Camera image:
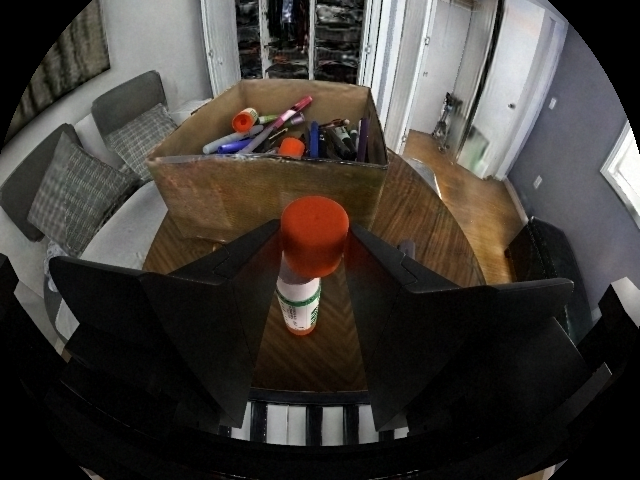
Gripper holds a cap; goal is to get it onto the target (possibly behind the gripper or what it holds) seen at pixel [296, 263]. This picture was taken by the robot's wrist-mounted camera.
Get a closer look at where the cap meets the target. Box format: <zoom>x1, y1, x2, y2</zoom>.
<zoom>240, 170, 370, 300</zoom>
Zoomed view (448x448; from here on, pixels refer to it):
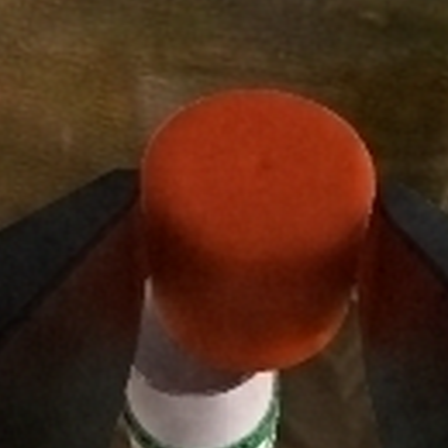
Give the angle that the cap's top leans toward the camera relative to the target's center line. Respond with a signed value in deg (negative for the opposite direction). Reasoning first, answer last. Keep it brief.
If it were straight, the cap would be seen about 33° from end-on
It's seen about 34° from end-on
Its top leans 34 - 33 = 1° away from the camera, so its bottom points toward the camera
Final answer: -1
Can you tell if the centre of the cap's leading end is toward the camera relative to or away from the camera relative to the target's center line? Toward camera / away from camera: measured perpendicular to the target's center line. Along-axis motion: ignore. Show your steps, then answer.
Bottom at (250, 284), target at (195, 322)
Gap along the axis ≈ 7.9 mm
Pushed straight on, it lands at (249, 316)
Its miss has a component of 5.8 px away from the camera
Scale that way ≈ 6.24 px/mm
Offset = 5.8 / 6.24 = 0.9 mm
Final answer: Away
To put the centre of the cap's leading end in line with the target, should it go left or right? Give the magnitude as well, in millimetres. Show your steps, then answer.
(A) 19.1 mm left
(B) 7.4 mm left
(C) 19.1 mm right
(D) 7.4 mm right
Bottom at (250, 284), target at (195, 322)
Gap along the axis ≈ 7.9 mm
Pushed straight on, it lands at (249, 316)
Its miss has a component of 54.1 px right
Scale that way ≈ 7.27 px/mm
Offset = 54.1 / 7.27 = 7.4 mm
Final answer: B
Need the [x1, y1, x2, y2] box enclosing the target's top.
[112, 254, 278, 397]
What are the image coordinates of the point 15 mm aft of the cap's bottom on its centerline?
(255, 211)
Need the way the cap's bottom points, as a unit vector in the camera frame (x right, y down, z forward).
[-0.06, 0.60, 0.80]
